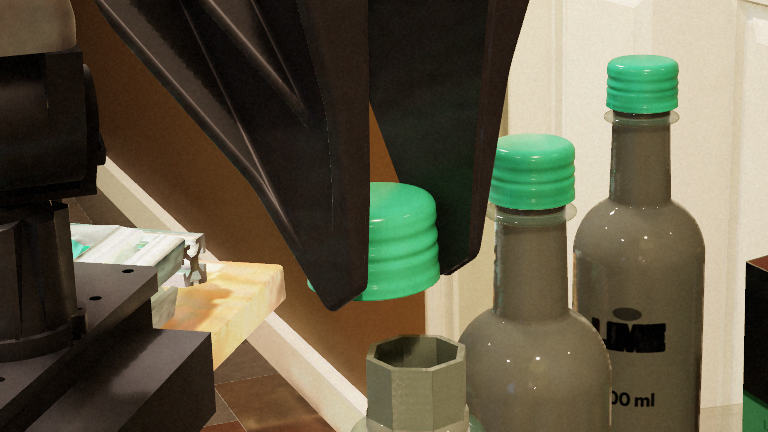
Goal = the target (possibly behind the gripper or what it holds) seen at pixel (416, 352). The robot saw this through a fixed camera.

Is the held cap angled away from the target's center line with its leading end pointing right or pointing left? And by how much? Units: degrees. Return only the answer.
right, 2°
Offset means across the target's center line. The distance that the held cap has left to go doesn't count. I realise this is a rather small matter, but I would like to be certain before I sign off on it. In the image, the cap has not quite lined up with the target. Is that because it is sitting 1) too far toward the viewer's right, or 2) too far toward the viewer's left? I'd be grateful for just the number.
2
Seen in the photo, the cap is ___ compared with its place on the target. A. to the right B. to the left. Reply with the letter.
B
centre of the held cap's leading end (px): [373, 279]
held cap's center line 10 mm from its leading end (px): [371, 230]
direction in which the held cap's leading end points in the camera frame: [0.05, 0.96, 0.28]
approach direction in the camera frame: [0.03, 0.96, 0.29]
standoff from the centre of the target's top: 15.2 mm
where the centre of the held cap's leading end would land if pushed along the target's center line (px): [376, 352]
